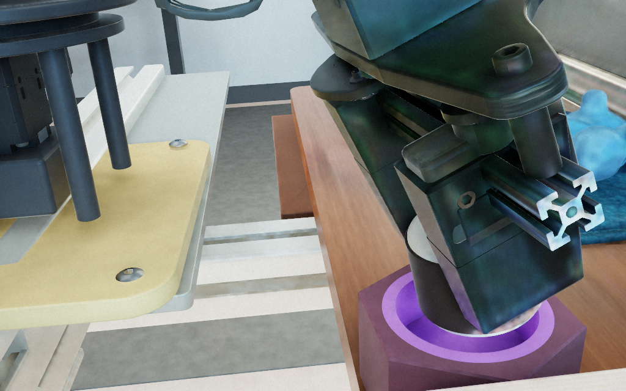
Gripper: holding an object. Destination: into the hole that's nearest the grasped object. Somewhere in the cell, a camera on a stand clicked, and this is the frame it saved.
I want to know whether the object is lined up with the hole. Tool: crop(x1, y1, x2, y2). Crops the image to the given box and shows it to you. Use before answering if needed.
crop(286, 51, 626, 391)
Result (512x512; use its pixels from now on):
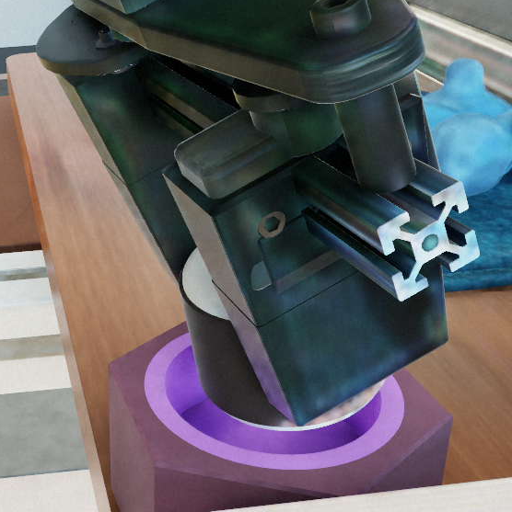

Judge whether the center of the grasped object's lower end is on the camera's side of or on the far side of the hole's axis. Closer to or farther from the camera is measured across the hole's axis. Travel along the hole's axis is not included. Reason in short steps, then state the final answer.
Leading end at [292, 374], hole at [270, 385]
Gap along the axis ≈ 4.1 mm
Pushed straight in, it lands at [290, 393]
Its miss has a component of 5.3 px towards the camera
Scale that way ≈ 3.2 px/mm
Offset = 5.3 / 3.2 = 1.7 mm
So: camera's side

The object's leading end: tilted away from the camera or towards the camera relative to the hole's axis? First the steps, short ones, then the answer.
Leading end at [292, 374]
10 mm back along its center line: [285, 329]
If it were straight, that would be at [295, 326]
The difference has a component of 3.0 px towards the camera
At about 2.99 px/mm, that's 3.0 / 2.99 = 1.0 mm
Its back end leans asin(1.0 / 10) = 6° that way, so its leading end points away from the camera
So: away

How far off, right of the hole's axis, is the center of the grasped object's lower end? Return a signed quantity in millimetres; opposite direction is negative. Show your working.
Leading end at [292, 374], hole at [270, 385]
Gap along the axis ≈ 4.1 mm
Pushed straight in, it lands at [290, 393]
Its miss has a component of 21.2 px right
Scale that way ≈ 5.76 px/mm
Offset = 21.2 / 5.76 = 3.7 mm
So: 3.7

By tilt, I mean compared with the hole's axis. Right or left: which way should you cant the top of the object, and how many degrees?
Right, 10 degrees

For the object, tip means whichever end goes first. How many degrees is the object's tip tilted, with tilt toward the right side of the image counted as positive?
10°
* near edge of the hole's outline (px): [264, 452]
